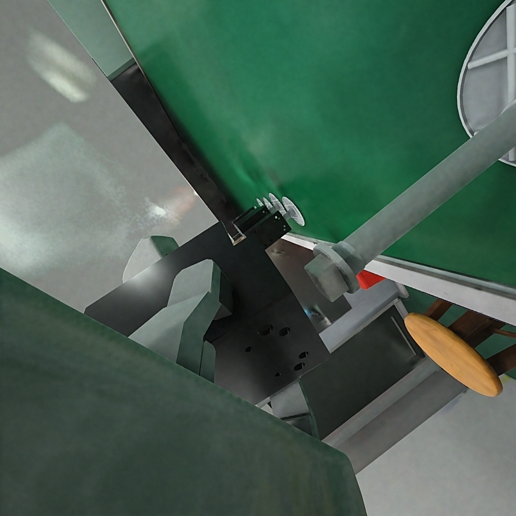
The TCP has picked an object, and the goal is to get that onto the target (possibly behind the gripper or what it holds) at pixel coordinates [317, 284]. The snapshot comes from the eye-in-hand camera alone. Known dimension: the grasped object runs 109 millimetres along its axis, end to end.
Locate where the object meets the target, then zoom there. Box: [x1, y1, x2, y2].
[180, 170, 380, 370]
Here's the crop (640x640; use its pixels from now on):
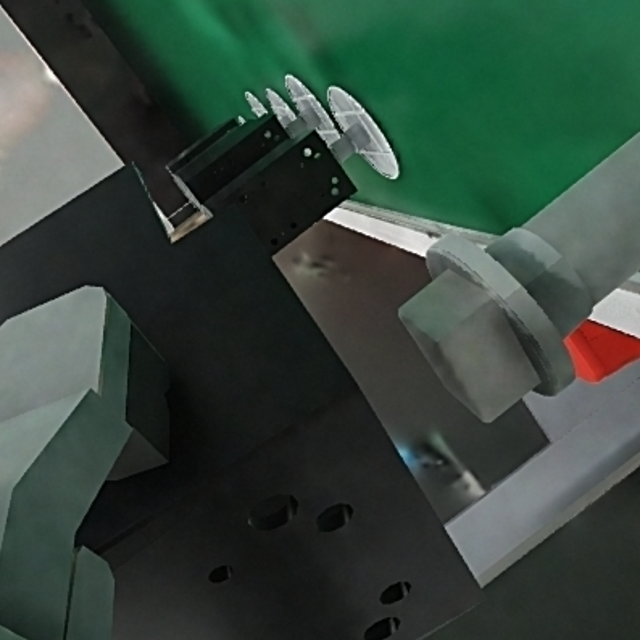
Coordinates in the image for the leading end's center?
[365, 408]
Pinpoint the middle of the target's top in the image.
[440, 368]
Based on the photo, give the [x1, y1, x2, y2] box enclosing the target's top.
[391, 307, 489, 430]
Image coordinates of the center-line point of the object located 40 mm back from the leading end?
[149, 545]
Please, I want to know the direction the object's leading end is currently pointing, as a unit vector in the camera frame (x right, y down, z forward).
[0.84, -0.54, -0.02]
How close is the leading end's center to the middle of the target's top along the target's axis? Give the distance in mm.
12.2 mm
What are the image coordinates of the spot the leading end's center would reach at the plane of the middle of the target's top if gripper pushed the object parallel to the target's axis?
[428, 360]
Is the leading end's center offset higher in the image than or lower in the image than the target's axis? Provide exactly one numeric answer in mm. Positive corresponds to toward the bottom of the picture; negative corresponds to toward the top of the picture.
-2.0
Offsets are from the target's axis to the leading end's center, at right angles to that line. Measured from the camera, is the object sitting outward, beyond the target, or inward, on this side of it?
Outward
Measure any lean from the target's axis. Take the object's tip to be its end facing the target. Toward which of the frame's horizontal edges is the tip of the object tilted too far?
Toward the bottom edge
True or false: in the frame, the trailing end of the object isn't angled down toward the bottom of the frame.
True
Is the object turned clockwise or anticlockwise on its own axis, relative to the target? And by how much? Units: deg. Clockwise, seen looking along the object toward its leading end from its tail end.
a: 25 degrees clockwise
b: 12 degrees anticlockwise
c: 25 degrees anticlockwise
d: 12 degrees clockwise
d
